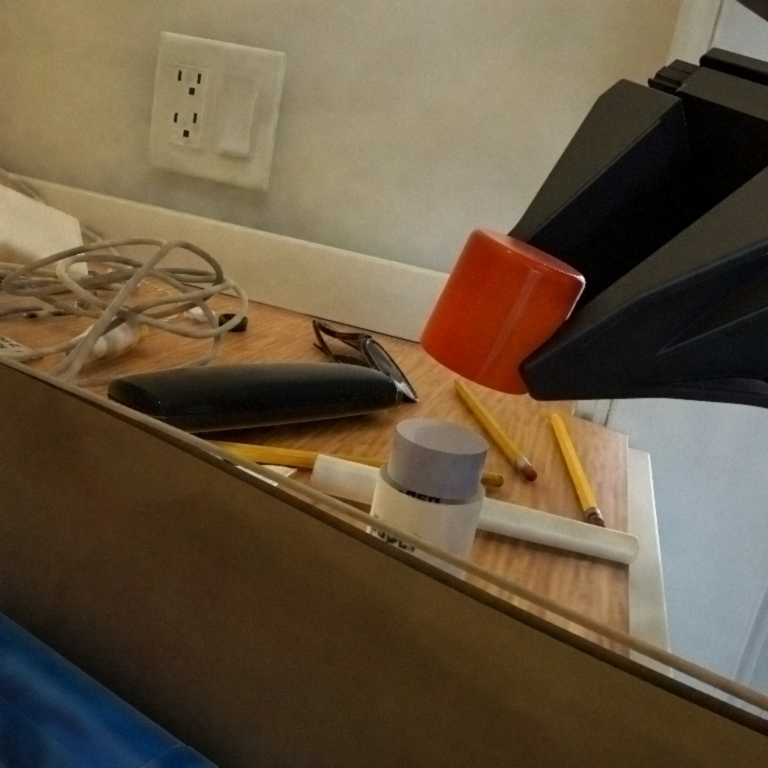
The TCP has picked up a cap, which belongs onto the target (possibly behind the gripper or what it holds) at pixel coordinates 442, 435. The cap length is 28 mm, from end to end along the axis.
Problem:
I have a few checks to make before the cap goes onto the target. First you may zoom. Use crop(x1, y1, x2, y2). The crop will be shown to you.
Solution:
crop(270, 230, 620, 580)
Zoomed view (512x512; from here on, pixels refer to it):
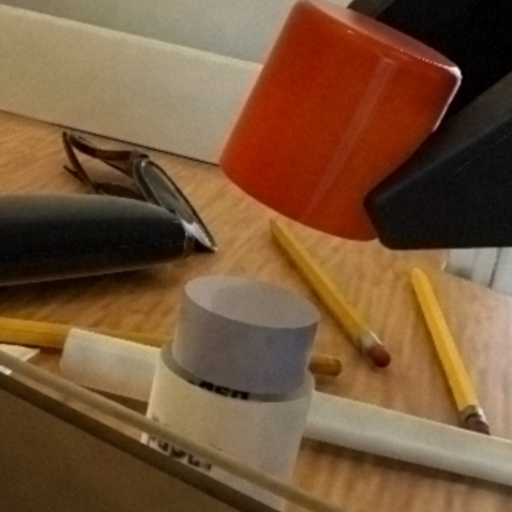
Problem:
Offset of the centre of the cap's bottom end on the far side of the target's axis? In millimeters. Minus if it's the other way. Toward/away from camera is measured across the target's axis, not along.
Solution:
-2.8
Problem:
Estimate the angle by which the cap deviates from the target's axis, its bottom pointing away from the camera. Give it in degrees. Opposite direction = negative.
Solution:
1.5
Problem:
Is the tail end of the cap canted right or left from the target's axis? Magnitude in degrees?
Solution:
Right, 12.9°
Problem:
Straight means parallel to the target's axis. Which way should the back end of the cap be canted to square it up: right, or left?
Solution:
It should be canted left.
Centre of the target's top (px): (252, 300)
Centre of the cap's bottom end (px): (298, 197)
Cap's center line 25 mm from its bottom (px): (372, 46)
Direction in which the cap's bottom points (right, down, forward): [-0.39, 0.86, 0.31]
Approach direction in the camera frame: [-0.19, 0.94, 0.28]
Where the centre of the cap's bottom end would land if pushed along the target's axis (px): (272, 310)
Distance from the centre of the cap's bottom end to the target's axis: 4.4 mm
